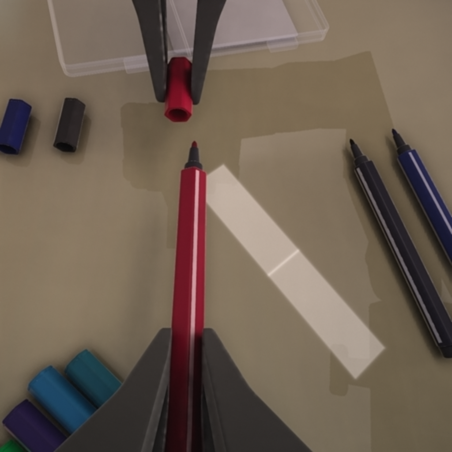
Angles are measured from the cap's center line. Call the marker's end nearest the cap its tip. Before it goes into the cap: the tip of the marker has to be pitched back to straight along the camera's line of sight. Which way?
Toward the lens

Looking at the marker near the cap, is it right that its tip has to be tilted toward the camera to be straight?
Yes

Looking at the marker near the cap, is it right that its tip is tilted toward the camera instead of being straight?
No

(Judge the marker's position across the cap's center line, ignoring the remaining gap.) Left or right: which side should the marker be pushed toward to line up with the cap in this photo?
left
